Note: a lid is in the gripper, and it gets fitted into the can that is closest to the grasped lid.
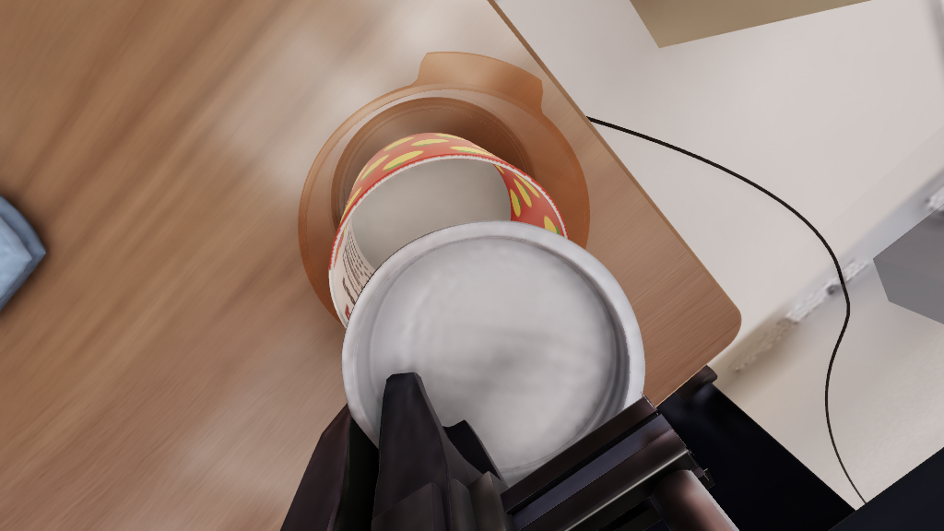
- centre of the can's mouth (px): x=456, y=278
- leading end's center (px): x=490, y=356
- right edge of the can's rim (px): x=565, y=236
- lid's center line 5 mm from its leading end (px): x=490, y=363
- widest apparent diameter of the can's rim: 237 px
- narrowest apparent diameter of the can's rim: 211 px
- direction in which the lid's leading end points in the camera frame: [0.01, -0.14, 0.99]
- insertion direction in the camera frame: [-0.19, -0.39, 0.90]
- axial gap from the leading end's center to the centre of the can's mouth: 0.0136 m
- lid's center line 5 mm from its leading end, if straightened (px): x=495, y=368
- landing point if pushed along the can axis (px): x=478, y=326
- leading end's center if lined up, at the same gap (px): x=466, y=303
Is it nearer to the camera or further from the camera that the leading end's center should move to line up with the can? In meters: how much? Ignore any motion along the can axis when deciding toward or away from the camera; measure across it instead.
nearer, 0.0160 m
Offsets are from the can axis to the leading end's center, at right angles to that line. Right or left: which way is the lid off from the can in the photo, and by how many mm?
Right, 0.8 mm
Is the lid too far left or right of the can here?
right
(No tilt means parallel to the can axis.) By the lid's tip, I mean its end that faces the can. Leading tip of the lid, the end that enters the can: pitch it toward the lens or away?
Toward the lens
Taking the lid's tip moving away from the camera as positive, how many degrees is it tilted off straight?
19°
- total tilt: 19 deg
